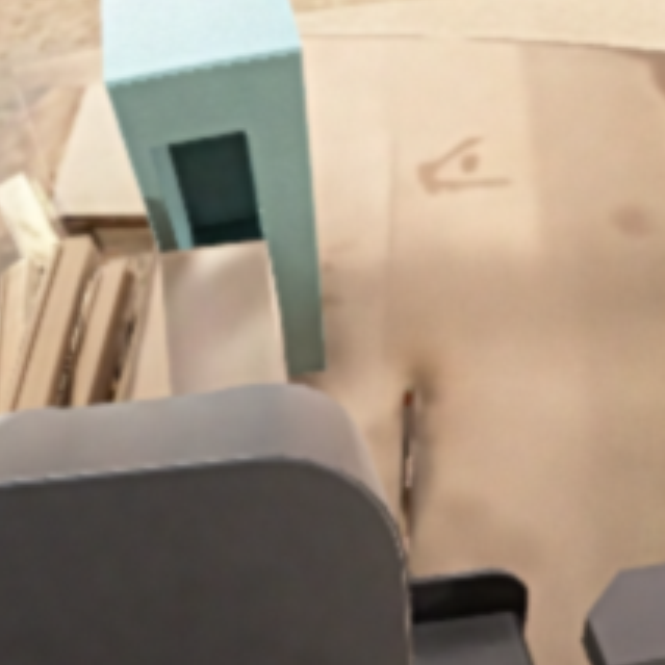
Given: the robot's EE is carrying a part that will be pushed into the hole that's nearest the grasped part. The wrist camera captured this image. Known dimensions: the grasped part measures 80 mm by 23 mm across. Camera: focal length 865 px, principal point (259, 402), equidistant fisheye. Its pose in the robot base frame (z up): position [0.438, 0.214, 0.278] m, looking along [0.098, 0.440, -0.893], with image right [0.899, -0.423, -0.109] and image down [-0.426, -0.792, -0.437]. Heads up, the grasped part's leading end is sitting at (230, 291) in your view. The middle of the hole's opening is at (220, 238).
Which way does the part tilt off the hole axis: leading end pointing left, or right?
Right
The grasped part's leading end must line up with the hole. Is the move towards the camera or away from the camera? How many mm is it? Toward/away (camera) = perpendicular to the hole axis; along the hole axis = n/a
Away, 5.2 mm
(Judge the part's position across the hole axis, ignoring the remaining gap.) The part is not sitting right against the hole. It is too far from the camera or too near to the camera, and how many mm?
Too near to the camera, by 5.2 mm.
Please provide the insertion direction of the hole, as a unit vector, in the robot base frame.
[0.30, 0.95, 0.00]
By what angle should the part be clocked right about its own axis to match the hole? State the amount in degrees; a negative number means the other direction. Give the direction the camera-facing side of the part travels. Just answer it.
0
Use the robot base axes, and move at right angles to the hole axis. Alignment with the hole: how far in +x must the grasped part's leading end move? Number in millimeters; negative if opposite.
-0.7
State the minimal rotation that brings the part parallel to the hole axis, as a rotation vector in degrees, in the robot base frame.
[-19, 6, 4]
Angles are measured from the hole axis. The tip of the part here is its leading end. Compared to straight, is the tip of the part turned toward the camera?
Yes
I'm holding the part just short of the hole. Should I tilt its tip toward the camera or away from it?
Away from the camera.
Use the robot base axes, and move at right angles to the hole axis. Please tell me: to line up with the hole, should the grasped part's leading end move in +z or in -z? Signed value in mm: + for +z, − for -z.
-5.1
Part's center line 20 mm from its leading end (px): (237, 367)
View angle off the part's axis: 75°
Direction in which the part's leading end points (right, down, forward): [-0.10, -0.99, 0.12]
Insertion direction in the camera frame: [-0.14, -0.88, 0.45]
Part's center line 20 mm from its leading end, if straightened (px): (240, 358)
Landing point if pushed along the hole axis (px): (220, 226)
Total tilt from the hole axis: 20°
